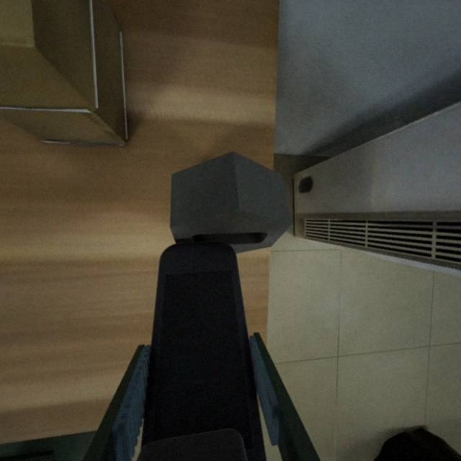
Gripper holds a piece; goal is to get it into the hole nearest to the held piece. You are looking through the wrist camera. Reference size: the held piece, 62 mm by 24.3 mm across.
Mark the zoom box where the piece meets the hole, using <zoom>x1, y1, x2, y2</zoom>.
<zoom>50, 180, 320, 450</zoom>
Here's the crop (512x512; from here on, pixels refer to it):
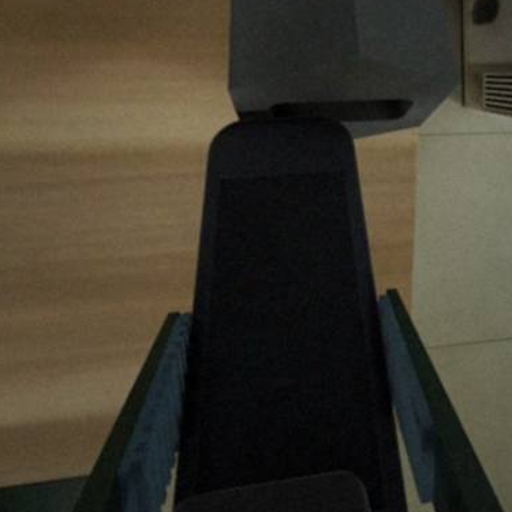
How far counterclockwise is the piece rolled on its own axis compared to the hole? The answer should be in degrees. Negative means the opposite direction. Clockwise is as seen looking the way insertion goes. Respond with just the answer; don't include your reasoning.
1
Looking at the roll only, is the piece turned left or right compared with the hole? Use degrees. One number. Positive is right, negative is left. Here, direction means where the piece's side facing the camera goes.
-1
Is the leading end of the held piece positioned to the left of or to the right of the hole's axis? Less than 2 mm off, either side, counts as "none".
left
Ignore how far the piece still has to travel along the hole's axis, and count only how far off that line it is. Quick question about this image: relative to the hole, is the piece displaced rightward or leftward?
It's displaced leftward.
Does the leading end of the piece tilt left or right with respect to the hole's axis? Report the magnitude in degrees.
left, 1 deg
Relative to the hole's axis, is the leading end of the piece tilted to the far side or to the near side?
far side
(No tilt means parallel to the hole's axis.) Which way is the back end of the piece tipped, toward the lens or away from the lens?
Toward the lens
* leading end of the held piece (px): (282, 126)
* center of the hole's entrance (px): (341, 112)
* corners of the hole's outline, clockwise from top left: (268, 103), (417, 98), (401, 119), (271, 124)
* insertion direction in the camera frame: [-0.08, -0.92, 0.38]
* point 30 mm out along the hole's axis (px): (346, 175)
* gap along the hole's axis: 5 mm
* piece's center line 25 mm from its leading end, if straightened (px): (284, 180)
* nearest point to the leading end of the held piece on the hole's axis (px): (342, 122)
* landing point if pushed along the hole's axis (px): (282, 115)
